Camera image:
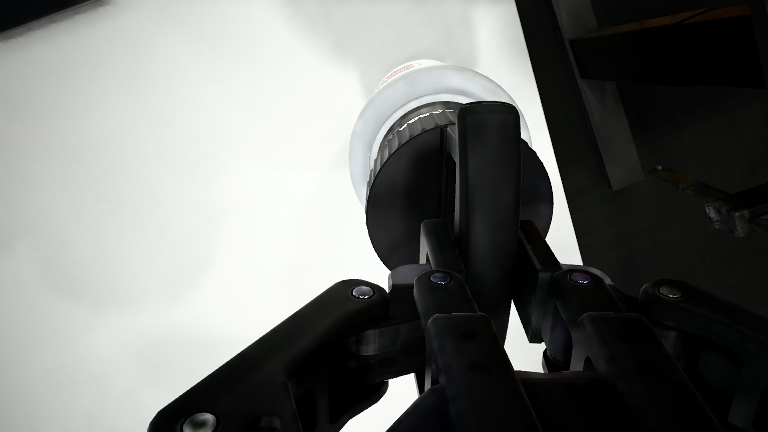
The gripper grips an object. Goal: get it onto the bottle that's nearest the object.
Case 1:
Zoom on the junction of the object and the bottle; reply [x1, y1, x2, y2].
[310, 60, 560, 310]
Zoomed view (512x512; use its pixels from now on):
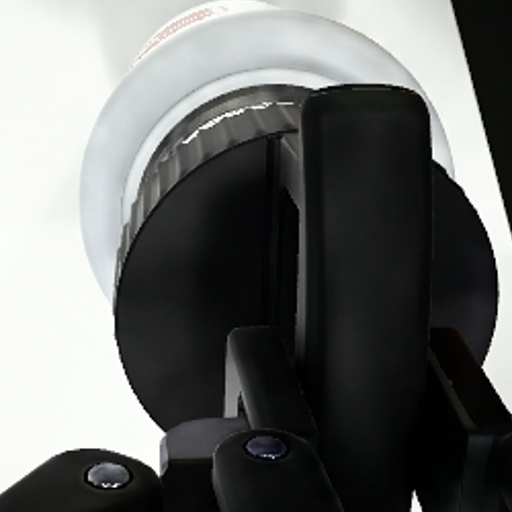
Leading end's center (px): (289, 272)
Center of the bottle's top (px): (276, 239)
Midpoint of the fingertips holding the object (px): (339, 384)
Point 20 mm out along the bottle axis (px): (284, 262)
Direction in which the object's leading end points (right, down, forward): [-0.03, -0.40, 0.92]
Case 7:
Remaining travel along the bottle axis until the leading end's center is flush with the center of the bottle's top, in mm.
Unclear from nearly end-on: probably 11 to 35 mm. A look from the side would settle it.
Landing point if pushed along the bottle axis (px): (282, 254)
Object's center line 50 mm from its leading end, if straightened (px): (316, 355)
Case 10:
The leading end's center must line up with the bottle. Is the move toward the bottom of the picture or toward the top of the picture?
Up
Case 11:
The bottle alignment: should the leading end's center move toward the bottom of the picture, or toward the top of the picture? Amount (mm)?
Up, 3.3 mm
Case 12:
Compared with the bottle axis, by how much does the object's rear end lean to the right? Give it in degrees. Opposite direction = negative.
4
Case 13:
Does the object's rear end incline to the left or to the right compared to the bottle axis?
Right
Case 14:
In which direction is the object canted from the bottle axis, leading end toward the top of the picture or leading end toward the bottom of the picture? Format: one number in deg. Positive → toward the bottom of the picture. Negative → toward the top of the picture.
-7
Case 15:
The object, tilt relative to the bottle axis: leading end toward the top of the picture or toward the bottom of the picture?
Up
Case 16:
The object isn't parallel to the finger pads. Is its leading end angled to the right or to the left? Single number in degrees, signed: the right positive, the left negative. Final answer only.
-2
